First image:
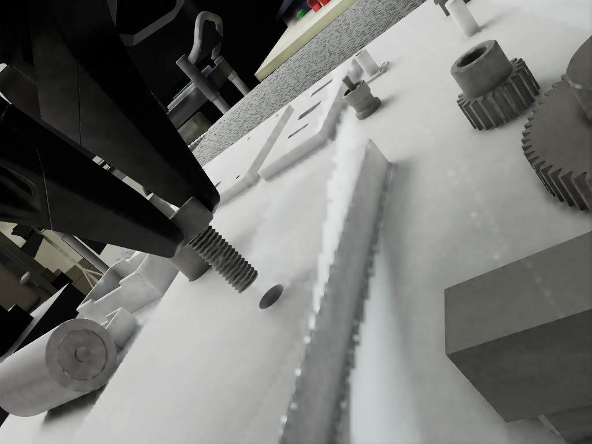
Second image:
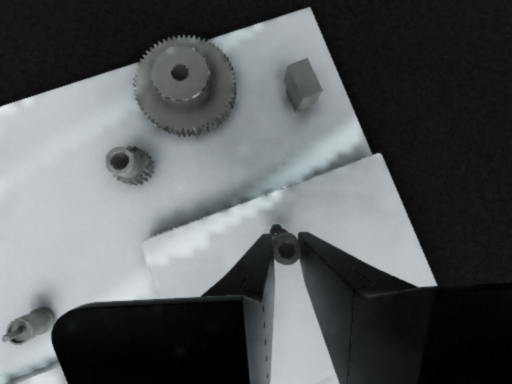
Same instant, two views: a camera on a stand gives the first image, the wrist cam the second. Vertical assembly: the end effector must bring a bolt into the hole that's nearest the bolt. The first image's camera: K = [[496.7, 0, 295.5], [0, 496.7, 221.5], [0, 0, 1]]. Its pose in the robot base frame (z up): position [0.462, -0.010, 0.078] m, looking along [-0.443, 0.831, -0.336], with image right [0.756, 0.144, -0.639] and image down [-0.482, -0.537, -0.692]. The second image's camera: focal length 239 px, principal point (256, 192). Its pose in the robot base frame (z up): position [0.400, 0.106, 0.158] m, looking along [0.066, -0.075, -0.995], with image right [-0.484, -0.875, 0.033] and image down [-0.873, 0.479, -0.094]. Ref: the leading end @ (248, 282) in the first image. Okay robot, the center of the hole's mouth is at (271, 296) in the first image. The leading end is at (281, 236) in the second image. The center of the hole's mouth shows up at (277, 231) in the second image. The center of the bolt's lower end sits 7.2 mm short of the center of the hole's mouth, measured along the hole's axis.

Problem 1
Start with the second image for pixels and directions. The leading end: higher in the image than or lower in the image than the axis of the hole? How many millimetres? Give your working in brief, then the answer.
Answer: Leading end at (281, 236), hole at (277, 231)
Gap along the axis ≈ 7.2 mm
Pushed straight in, it lands at (279, 235)
Its miss has a component of 3.5 px down in the image
Scale that way ≈ 1.77 px/mm
Offset = 3.5 / 1.77 = 2.0 mm
Final answer: lower, 2.0 mm
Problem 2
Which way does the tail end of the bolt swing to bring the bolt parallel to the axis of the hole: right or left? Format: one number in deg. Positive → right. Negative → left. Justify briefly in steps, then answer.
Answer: Leading end at (281, 236)
20 mm back along its center line: (284, 245)
If it were straight, that would be at (287, 240)
The difference has a component of 2.6 px left
At about 2.17 px/mm, that's 2.6 / 2.17 = 1.2 mm
Its tail end leans asin(1.2 / 20) = 3° that way, so its leading end points right
Final answer: 3
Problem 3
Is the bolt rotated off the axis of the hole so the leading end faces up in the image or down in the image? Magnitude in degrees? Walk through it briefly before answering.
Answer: Leading end at (281, 236)
20 mm back along its center line: (284, 245)
If it were straight, that would be at (287, 240)
The difference has a component of 5.5 px down in the image
At about 2.22 px/mm, that's 5.5 / 2.22 = 2.5 mm
Its tail end leans asin(2.5 / 20) = 7° that way, so its leading end points up in the image
Final answer: up, 7 degrees
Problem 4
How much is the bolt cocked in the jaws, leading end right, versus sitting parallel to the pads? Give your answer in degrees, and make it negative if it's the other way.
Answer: 1
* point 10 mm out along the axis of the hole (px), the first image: (247, 273)
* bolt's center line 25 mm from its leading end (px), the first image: (185, 220)
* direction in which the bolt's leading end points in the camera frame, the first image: [0.68, 0.71, 0.20]
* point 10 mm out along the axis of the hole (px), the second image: (280, 232)
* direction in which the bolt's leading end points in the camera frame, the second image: [0.03, -0.03, 1.00]
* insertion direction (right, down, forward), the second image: [-0.03, 0.09, 1.00]
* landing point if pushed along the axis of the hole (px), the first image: (265, 299)
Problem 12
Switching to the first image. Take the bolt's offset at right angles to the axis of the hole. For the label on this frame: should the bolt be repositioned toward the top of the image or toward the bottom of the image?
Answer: Top
